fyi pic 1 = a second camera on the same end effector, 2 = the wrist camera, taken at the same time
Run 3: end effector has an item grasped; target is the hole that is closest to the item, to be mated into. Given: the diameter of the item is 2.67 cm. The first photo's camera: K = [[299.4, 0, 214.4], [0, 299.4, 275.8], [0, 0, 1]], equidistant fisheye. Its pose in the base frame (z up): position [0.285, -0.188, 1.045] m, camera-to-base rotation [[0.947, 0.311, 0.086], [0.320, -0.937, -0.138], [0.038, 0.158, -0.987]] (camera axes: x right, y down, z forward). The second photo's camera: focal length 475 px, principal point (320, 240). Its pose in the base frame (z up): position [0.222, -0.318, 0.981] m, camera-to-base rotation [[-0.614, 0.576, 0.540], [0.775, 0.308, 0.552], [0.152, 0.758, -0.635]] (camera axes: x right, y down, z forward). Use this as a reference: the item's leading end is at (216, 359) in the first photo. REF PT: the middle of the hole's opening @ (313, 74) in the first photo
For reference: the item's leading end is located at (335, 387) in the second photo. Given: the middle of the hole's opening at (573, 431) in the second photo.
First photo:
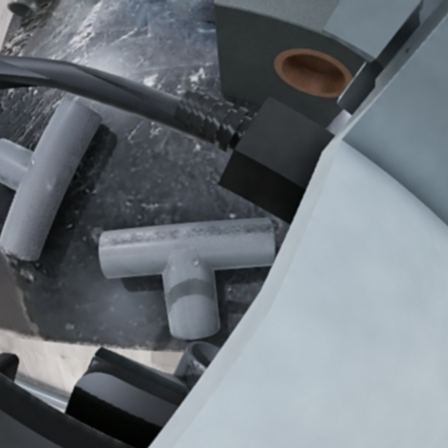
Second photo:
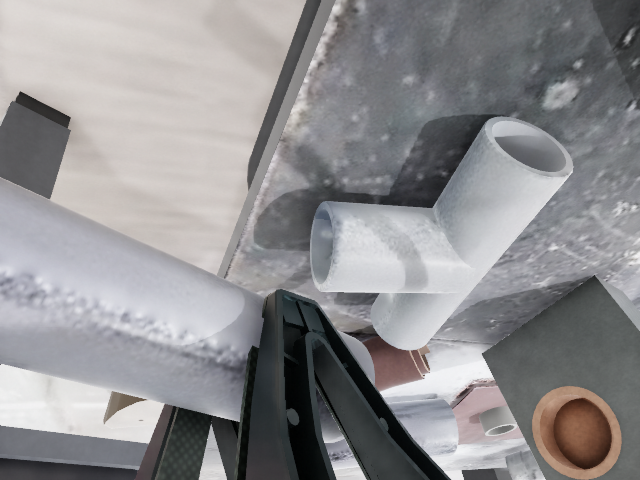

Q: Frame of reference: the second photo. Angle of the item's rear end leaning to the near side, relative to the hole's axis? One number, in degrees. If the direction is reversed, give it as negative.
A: 5
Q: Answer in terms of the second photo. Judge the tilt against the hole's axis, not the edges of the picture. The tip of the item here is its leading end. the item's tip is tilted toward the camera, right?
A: no
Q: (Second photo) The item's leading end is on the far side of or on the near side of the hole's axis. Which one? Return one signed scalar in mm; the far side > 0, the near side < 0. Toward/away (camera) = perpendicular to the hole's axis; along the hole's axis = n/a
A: 0
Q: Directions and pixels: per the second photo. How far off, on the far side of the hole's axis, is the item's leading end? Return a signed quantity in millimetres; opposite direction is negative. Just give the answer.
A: 0
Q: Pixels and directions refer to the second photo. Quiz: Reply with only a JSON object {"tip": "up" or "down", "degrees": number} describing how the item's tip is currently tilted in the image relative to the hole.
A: {"tip": "down", "degrees": 6}
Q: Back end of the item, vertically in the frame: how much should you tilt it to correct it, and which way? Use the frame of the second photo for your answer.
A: 6°, down
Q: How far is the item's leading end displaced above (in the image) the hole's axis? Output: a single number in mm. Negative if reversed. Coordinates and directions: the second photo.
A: 0
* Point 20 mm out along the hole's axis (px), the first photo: (302, 111)
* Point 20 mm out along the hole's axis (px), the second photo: (548, 426)
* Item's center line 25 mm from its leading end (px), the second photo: (259, 360)
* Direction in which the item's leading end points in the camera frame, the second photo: [0.70, 0.42, 0.58]
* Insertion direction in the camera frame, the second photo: [0.77, 0.31, 0.55]
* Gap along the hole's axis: 127 mm
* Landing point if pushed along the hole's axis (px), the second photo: (573, 430)
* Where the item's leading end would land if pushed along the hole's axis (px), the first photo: (313, 75)
